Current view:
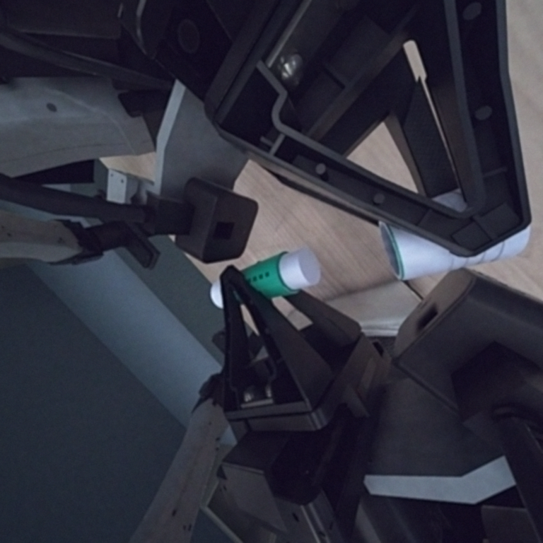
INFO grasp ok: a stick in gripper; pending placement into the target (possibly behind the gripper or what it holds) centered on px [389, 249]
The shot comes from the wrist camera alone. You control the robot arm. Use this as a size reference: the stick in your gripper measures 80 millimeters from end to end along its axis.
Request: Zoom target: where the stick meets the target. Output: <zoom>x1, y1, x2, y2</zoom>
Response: <zoom>160, 160, 430, 430</zoom>
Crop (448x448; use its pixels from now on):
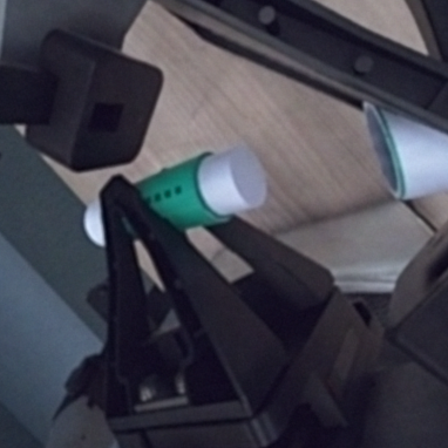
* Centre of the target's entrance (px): x=380, y=148
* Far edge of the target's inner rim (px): x=374, y=149
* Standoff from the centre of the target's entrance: 33.2 mm
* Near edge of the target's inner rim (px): x=389, y=146
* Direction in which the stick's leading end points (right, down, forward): [0.72, -0.26, -0.65]
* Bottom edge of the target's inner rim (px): x=395, y=192
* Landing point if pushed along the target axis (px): x=371, y=138

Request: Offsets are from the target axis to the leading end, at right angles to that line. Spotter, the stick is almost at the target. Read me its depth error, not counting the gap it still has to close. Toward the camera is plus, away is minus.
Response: -9.4 mm

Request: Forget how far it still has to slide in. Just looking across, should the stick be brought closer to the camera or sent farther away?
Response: closer

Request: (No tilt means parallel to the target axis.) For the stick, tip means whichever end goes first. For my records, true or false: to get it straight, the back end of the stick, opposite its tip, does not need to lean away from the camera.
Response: True

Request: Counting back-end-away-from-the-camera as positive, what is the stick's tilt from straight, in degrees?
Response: 15 degrees

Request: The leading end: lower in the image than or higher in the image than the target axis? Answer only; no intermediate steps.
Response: Higher

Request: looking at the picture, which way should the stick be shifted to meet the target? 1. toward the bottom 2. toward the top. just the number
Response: 1
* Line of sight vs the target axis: 82°
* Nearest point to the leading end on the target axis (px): x=244, y=187
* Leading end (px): x=249, y=175
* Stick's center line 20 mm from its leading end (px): x=200, y=191

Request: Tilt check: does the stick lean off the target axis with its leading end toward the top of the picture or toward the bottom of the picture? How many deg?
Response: 1° up

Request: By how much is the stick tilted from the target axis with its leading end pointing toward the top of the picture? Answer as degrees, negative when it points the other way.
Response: 1
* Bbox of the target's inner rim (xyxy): [365, 103, 398, 192]
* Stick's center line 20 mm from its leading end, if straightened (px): x=192, y=192
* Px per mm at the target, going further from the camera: 0.7
